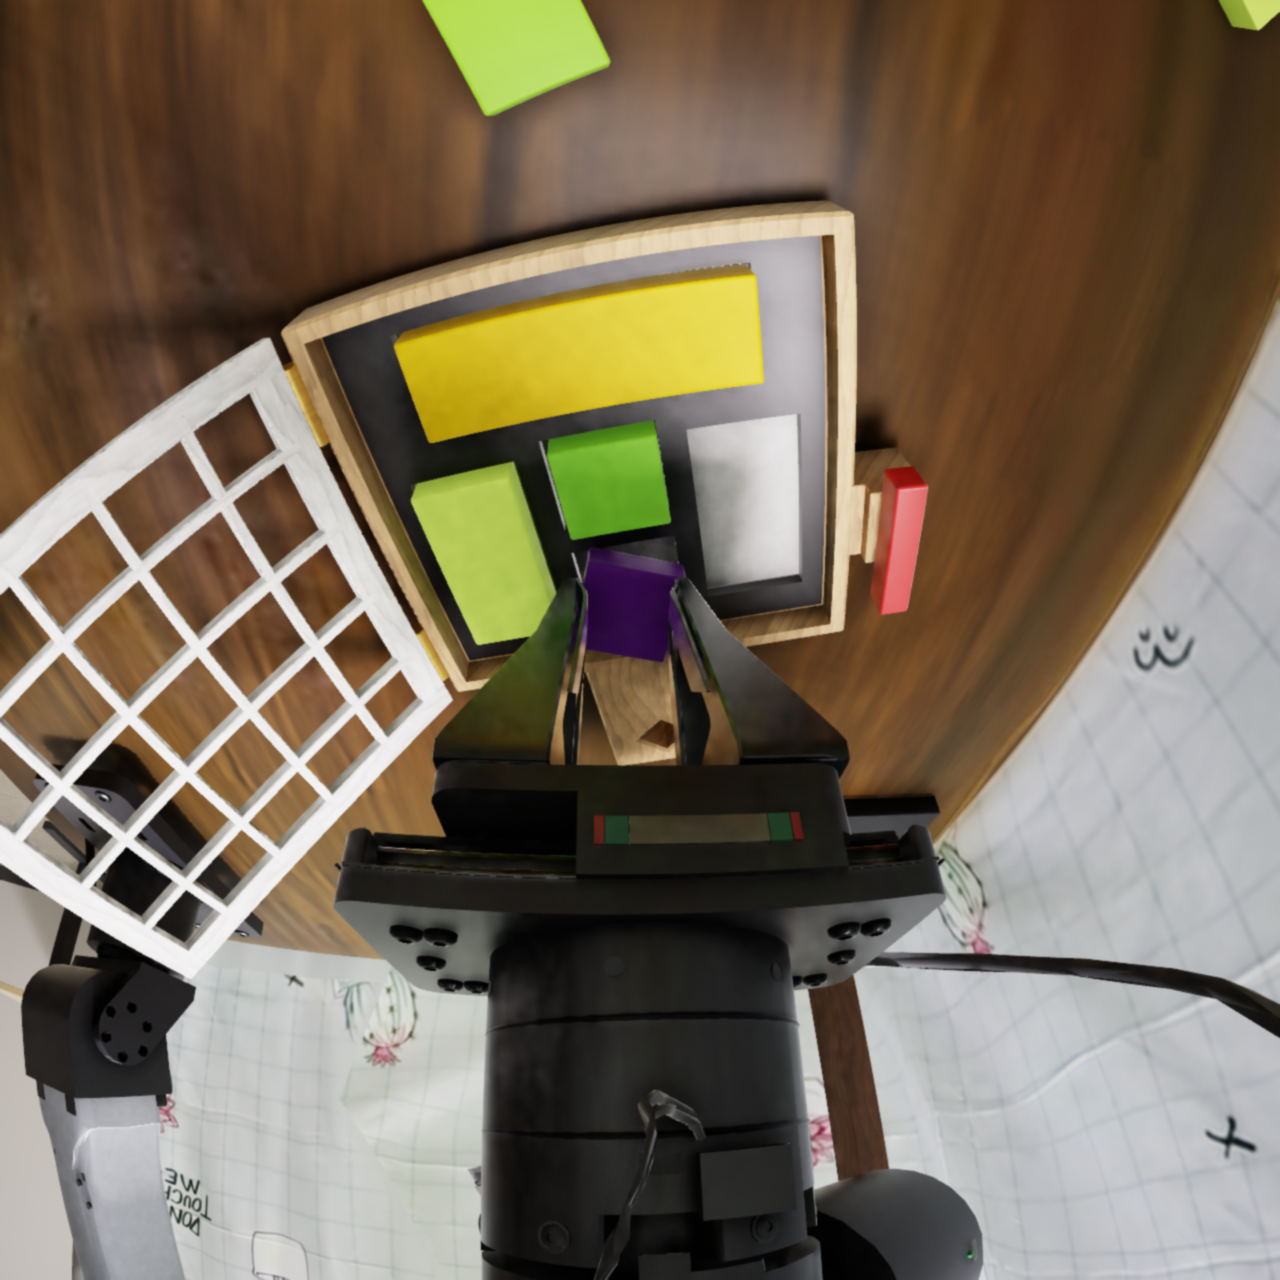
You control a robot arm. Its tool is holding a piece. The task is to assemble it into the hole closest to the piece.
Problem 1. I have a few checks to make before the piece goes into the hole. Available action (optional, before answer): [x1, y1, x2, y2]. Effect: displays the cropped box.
[490, 440, 750, 700]
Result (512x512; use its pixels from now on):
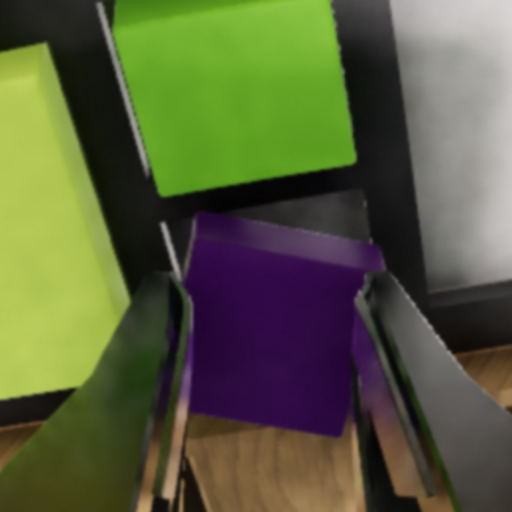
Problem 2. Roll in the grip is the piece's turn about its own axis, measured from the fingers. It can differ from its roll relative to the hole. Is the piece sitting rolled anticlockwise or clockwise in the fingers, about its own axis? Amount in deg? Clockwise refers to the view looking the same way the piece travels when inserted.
clockwise, 10°
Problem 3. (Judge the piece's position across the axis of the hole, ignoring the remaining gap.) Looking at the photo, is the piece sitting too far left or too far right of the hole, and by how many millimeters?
Too far left, 1.7 mm
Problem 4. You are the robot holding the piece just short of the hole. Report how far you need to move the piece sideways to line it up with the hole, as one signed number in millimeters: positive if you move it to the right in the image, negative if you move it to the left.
+1.7 mm
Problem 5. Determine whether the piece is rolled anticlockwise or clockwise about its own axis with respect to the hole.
clockwise
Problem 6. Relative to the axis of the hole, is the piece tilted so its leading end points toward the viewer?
no
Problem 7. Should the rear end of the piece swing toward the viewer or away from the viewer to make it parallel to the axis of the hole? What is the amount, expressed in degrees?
away, 15°
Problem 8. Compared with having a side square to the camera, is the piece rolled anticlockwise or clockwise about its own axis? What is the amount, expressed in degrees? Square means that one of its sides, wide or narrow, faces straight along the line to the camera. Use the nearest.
clockwise, 15°
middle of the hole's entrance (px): [278, 281]
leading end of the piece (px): [269, 309]
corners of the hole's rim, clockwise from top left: [159, 222], [363, 187], [387, 335], [202, 365]
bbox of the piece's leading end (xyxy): [162, 208, 381, 402]
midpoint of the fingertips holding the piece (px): [273, 317]
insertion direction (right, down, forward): [-0.07, -0.72, 0.69]
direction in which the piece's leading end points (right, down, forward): [-0.04, -0.51, 0.86]
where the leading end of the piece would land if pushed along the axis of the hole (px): [267, 283]
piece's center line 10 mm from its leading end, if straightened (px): [272, 356]
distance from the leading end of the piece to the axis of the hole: 1.7 mm
